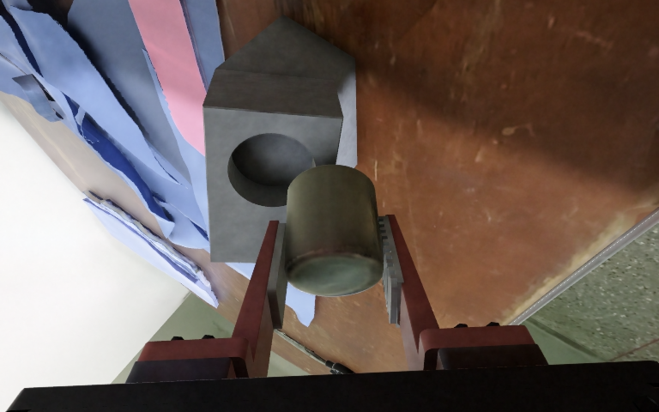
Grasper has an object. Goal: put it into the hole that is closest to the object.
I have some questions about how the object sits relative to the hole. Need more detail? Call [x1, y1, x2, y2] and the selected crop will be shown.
[170, 0, 540, 370]
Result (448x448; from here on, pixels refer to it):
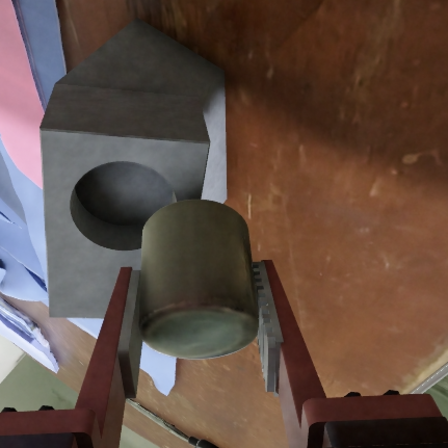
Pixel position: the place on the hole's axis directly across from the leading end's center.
[123, 223]
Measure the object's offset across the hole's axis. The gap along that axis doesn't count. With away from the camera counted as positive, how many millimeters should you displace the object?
-6.3 mm
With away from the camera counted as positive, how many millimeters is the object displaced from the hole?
6.3 mm
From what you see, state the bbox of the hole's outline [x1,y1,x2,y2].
[69, 161, 176, 250]
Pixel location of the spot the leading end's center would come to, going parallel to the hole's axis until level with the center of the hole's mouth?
[193, 218]
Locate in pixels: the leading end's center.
[195, 233]
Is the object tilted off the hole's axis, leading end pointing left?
No
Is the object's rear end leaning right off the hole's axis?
No
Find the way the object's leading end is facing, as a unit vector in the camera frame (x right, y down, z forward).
[-0.03, -0.79, 0.61]
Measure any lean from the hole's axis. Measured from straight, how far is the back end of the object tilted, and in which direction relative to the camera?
15°, away from the camera
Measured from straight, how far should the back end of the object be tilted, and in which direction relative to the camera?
15°, toward the camera
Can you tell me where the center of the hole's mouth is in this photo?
[124, 208]
